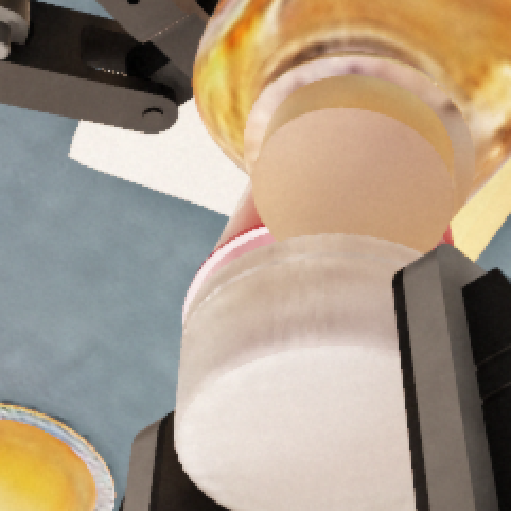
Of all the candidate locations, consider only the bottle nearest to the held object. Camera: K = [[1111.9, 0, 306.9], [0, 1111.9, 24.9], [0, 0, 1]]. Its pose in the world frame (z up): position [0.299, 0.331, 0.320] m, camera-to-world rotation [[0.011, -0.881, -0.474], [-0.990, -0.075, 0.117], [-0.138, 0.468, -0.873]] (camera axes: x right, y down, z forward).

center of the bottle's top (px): (352, 195)
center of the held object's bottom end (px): (329, 334)
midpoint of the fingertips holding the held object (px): (334, 410)
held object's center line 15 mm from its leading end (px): (333, 434)
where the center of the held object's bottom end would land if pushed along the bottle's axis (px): (352, 196)
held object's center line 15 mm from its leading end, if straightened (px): (314, 422)

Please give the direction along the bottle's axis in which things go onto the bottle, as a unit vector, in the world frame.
[0.00, 0.00, -1.00]

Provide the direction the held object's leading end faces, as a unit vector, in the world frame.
[0.13, 0.16, -0.98]

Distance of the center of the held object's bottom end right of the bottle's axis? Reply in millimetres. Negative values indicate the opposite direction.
0.1

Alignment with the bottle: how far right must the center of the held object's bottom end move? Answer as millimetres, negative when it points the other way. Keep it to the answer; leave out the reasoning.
-0.1

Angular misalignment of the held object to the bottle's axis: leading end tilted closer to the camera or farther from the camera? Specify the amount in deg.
closer, 7°

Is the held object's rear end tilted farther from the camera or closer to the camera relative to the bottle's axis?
farther

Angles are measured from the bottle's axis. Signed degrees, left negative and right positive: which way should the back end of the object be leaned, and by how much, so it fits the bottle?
-10°
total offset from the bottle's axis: 0.1 mm
